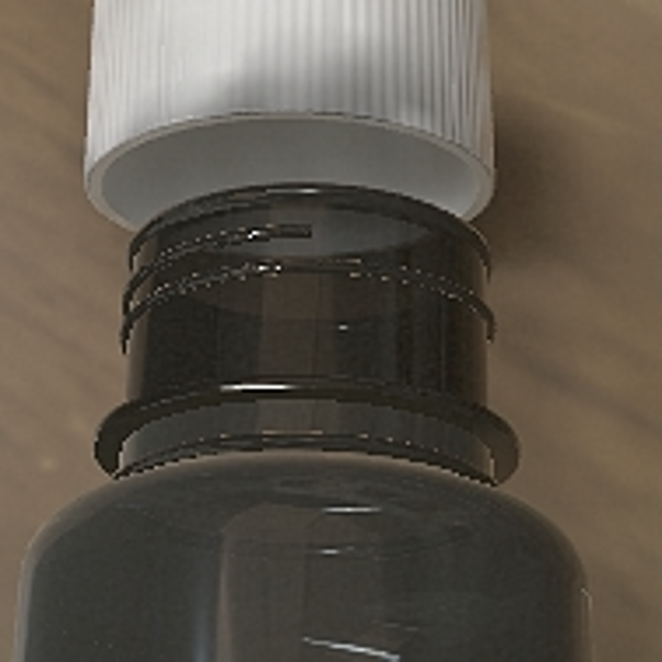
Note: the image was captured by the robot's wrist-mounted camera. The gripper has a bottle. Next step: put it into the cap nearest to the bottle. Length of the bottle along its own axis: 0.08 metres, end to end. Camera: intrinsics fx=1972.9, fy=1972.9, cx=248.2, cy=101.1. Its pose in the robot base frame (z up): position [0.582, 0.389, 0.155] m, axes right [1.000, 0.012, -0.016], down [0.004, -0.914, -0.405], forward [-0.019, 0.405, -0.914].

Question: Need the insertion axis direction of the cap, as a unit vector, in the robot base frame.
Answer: [0.00, 1.00, 0.00]

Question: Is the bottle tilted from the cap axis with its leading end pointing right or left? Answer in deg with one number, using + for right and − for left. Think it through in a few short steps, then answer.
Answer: Leading end at (309, 255)
30 mm back along its center line: (304, 591)
If it were straight, that would be at (309, 597)
The difference has a component of 5.4 px left
At about 12.11 px/mm, that's 5.4 / 12.11 = 0.4 mm
Its back end leans asin(0.4 / 30) = 1° that way, so its leading end points right
Answer: 1

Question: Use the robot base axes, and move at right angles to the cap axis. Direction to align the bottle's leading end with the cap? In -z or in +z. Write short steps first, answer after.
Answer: Move right ≈ -1.8 mm, along [1.00, 0.00, 0.01]
Move away from the camera ≈ -1.6 mm, along [0.01, 0.00, -1.00]
z: -1.8 × 0.01 + -1.6 × -1.0 = 1.6 mm
Answer: +z

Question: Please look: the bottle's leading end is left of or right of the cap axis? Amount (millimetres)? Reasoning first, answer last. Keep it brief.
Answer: Leading end at (309, 255), cap at (289, 191)
Gap along the axis ≈ 5.5 mm
Pushed straight in, it lands at (309, 198)
Its miss has a component of 19.7 px right
Scale that way ≈ 11.1 px/mm
Offset = 19.7 / 11.1 = 1.8 mm
Answer: 1.8 mm right

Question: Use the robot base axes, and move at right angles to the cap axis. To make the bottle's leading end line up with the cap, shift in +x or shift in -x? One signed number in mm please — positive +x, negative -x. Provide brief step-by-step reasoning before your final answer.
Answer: Move right ≈ -1.8 mm, along [1.00, 0.00, 0.01]
Move away from the camera ≈ -1.6 mm, along [0.01, 0.00, -1.00]
x: -1.8 × 1.0 + -1.6 × 0.01 = -1.8 mm
Answer: -1.8

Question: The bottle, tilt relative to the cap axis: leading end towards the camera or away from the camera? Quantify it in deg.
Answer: 4 degrees away

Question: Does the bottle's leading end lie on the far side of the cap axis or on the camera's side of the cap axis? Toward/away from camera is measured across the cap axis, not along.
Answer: Far side

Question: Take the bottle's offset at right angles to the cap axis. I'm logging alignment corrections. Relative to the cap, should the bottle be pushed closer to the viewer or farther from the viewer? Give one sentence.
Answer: It should be pushed closer to the viewer.

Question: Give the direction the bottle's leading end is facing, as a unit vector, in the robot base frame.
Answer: [0.02, 1.00, -0.07]
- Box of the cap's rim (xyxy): [104, 117, 479, 254]
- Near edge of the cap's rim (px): (288, 115)
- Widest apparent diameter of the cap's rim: 374 px
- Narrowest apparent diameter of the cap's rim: 136 px
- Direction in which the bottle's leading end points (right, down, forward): [0.03, -0.88, 0.47]
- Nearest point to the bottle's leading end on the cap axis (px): (289, 249)
